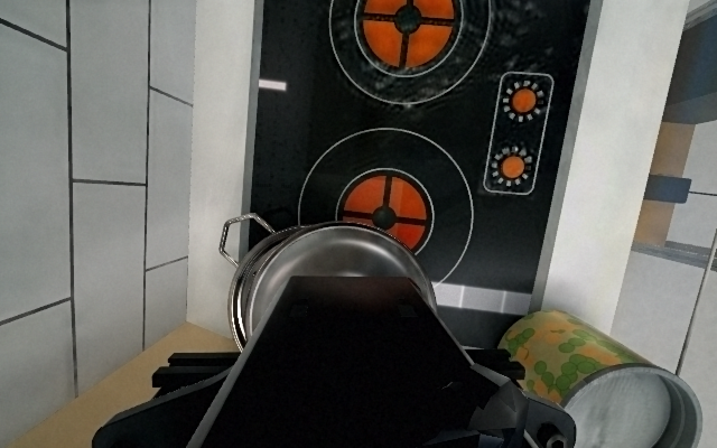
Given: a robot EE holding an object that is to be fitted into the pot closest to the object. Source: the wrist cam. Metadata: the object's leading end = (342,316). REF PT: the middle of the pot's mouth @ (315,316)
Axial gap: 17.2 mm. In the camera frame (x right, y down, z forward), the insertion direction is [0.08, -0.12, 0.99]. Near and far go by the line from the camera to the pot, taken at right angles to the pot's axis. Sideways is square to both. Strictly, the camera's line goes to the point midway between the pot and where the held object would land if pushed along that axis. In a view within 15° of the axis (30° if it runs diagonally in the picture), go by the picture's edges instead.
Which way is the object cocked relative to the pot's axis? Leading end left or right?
Left
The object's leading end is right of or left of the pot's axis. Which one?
Right
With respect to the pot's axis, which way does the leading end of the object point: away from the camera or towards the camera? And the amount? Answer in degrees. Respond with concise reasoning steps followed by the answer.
Leading end at (342,316)
10 mm back along its center line: (343,321)
If it were straight, that would be at (339,326)
The difference has a component of 5.1 px towards the camera
At about 2.14 px/mm, that's 5.1 / 2.14 = 2.4 mm
Its rear end leans asin(2.4 / 10) = 14° that way, so its leading end points away from the camera
Answer: Away, 14°
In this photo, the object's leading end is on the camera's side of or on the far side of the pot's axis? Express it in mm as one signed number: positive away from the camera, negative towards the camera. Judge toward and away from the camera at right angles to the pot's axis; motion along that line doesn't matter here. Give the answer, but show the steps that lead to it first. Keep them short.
Leading end at (342,316), pot at (315,316)
Gap along the axis ≈ 17.2 mm
Pushed straight in, it lands at (347,301)
Its miss has a component of 25.2 px towards the camera
Scale that way ≈ 1.76 px/mm
Offset = 25.2 / 1.76 = 14.3 mm
Answer: -14.3
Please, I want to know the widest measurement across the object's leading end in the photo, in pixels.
197 px
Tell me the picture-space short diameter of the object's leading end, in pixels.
190 px
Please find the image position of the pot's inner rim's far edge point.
(286,388)
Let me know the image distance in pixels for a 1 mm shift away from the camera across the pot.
1.7
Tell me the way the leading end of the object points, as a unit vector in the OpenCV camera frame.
[-0.06, 0.08, 0.99]
